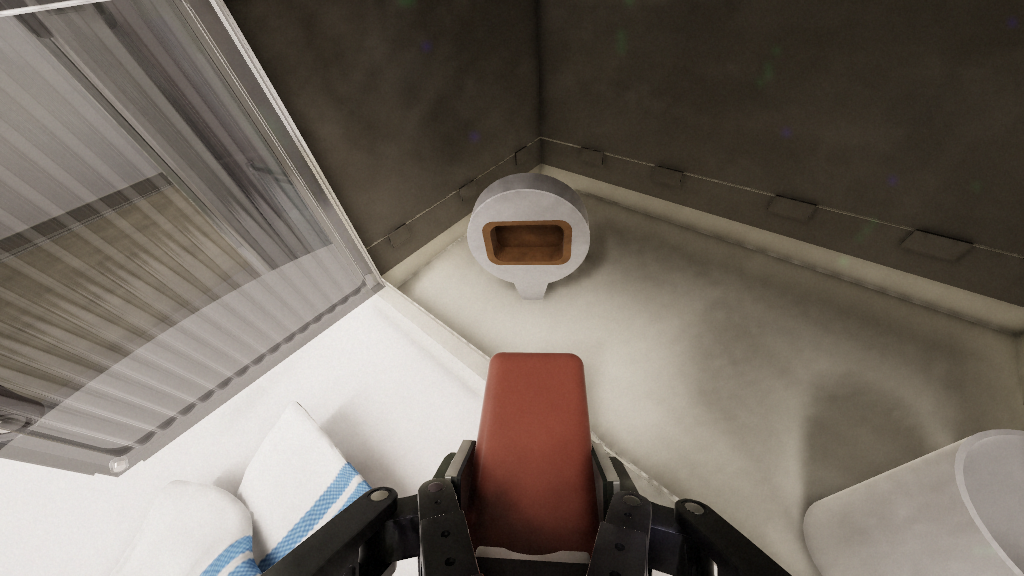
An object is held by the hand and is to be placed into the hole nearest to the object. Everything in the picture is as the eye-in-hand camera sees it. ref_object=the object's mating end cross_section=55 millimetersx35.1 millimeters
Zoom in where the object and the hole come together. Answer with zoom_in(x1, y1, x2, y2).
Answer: zoom_in(310, 126, 760, 576)
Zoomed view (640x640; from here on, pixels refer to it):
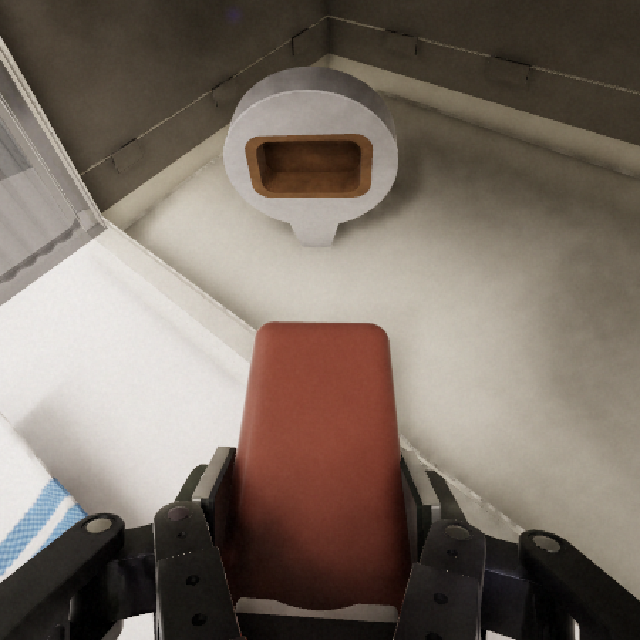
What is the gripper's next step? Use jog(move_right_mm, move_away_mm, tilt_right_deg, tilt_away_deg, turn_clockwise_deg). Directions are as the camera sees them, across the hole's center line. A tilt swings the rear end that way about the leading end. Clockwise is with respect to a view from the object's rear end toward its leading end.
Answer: jog(-13.1, -9.9, -1, 6, -1)
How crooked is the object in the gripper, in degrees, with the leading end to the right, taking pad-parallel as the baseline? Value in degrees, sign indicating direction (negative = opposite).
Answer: 1
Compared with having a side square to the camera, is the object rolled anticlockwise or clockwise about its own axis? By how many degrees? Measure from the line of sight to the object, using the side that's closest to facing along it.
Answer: 3° anticlockwise
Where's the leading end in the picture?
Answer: (321, 338)
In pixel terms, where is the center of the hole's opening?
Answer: (309, 168)
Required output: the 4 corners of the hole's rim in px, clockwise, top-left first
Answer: (253, 142), (361, 139), (360, 192), (263, 193)
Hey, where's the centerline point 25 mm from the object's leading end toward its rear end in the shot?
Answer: (320, 393)
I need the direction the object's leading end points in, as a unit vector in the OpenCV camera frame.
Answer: [0.08, -0.68, 0.73]
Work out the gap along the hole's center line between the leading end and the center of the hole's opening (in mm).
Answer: 99.9
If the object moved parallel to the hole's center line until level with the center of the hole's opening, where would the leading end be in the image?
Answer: (330, 183)
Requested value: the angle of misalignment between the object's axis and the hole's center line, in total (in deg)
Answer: 6
